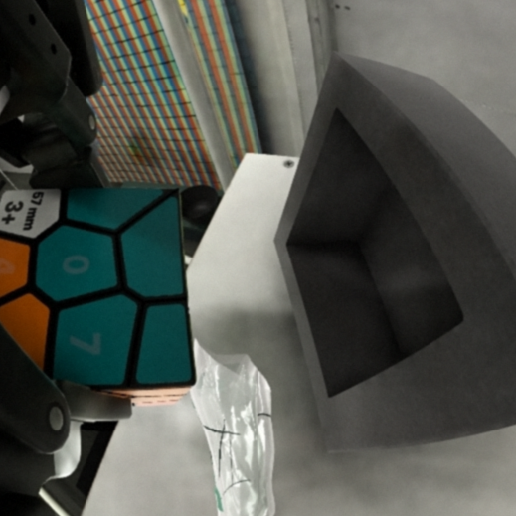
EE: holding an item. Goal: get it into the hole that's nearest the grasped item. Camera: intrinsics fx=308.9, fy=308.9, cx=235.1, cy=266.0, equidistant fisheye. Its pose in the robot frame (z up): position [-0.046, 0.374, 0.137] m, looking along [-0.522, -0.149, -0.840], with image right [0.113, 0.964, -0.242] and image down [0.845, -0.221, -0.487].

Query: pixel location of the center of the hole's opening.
(339, 265)

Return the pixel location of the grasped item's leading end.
(176, 311)

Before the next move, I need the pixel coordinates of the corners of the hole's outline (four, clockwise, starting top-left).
(336, 106), (465, 320), (328, 398), (285, 244)

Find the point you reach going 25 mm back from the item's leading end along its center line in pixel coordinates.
(102, 312)

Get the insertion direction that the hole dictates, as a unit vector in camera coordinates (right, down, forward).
[0.98, -0.07, 0.18]

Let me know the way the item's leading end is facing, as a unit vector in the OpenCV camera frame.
[0.96, 0.00, 0.30]

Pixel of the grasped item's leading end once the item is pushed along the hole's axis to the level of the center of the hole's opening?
(304, 298)

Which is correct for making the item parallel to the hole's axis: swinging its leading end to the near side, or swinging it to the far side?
near side

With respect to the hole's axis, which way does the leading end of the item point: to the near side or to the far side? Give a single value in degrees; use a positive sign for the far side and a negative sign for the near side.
7.3

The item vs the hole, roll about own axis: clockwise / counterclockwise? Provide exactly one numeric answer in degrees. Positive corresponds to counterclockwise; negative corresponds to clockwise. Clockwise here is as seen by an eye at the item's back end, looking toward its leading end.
-4.7

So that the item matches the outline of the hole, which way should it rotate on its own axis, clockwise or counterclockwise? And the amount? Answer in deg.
4.7 degrees counterclockwise

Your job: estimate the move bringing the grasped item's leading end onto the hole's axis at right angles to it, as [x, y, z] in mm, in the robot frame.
[4.5, 10.4, 27.3]

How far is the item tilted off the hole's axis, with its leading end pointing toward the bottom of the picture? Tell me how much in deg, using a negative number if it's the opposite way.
3.2

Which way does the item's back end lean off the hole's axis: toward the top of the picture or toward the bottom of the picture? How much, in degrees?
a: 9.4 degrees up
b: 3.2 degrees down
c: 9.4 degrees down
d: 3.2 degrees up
d

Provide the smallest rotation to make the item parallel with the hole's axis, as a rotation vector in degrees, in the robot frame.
[8, 0, 0]

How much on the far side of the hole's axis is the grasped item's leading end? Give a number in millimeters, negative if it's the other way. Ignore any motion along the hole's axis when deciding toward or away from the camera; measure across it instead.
28.1

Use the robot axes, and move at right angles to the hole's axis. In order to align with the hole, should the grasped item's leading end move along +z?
yes

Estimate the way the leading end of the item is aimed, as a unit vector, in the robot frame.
[-0.05, 0.88, -0.48]

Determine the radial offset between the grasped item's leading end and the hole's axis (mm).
29.6
